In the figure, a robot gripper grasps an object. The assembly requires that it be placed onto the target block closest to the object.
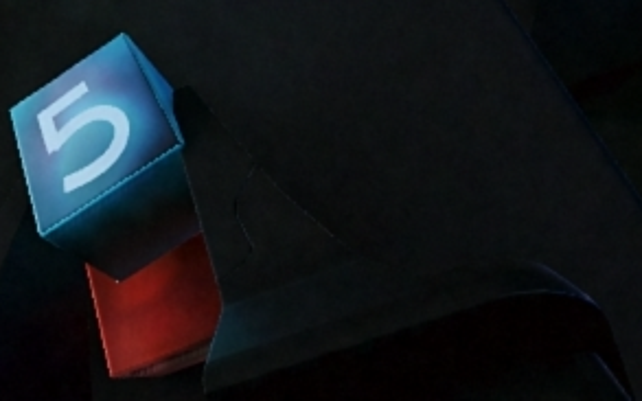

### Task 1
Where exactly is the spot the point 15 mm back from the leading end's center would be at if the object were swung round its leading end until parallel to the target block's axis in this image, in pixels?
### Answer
[126, 166]
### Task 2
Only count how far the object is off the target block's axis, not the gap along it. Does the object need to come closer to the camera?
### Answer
Yes.
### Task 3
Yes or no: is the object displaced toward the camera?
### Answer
No
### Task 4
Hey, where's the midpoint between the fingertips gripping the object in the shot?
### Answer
[114, 139]
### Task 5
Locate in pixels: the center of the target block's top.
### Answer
[152, 273]
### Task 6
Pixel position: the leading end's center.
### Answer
[153, 183]
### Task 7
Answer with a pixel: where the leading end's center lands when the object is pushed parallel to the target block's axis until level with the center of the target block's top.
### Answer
[161, 189]
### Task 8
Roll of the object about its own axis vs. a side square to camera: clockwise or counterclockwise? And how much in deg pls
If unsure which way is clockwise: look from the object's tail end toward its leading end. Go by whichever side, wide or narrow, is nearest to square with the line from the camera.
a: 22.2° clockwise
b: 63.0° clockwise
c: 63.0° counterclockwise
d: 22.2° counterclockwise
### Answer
a
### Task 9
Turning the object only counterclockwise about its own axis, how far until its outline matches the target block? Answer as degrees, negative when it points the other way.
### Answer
-9.0
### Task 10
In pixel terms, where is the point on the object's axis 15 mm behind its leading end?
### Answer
[121, 156]
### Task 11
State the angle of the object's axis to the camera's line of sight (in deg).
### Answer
33.4
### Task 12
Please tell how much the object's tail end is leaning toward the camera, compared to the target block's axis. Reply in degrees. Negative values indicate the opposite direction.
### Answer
-8.3
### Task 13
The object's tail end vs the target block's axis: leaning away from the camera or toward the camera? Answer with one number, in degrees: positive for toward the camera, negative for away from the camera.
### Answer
-8.3
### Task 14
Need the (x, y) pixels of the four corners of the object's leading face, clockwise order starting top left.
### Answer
[79, 165], [181, 98], [242, 206], [119, 285]
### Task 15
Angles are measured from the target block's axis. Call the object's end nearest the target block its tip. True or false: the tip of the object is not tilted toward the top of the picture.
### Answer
True
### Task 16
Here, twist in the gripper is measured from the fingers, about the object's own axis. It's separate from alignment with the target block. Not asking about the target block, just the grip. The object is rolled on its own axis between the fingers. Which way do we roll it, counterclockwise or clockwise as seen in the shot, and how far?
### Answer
Clockwise, 10.8°
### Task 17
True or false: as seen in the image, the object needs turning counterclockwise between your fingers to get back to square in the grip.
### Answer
False
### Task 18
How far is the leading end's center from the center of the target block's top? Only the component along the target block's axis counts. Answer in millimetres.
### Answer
5.5 mm
